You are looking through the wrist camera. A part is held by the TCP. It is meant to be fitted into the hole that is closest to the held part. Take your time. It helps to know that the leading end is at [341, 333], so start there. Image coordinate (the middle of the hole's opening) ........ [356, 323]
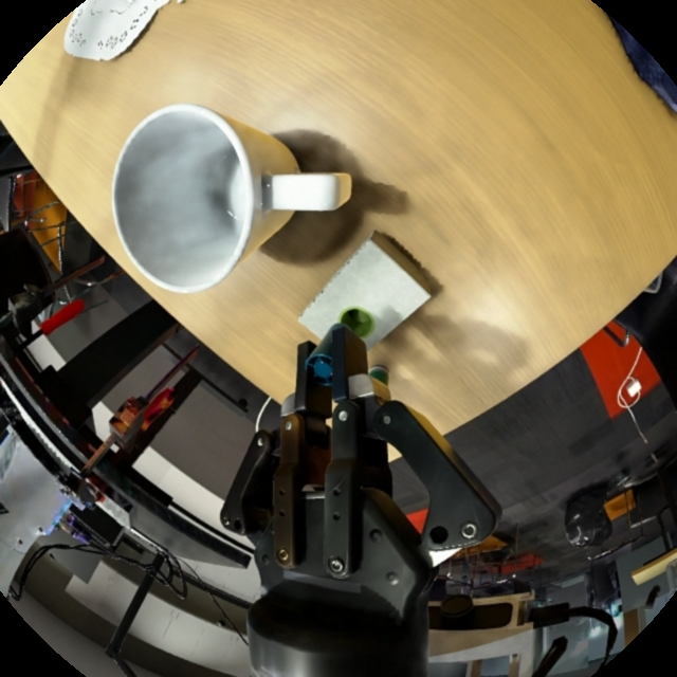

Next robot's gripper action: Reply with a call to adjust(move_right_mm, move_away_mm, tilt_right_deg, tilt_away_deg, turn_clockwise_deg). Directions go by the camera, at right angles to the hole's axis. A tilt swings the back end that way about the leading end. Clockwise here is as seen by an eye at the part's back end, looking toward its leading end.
adjust(6.4, 5.2, 1, 0, 0)

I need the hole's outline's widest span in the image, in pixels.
32 px

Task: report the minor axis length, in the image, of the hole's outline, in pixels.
28 px

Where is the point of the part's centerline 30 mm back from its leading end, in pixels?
[326, 364]

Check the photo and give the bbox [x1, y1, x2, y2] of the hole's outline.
[340, 308, 372, 337]

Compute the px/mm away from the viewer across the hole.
1.3

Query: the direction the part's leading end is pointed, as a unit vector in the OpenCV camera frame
[0.24, -0.51, 0.82]

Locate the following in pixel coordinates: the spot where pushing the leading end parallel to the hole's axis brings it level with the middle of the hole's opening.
[349, 313]

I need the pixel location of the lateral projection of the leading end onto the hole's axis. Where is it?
[348, 344]

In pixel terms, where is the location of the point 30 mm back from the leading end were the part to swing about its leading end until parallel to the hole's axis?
[327, 364]

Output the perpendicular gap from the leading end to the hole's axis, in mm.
8.2 mm
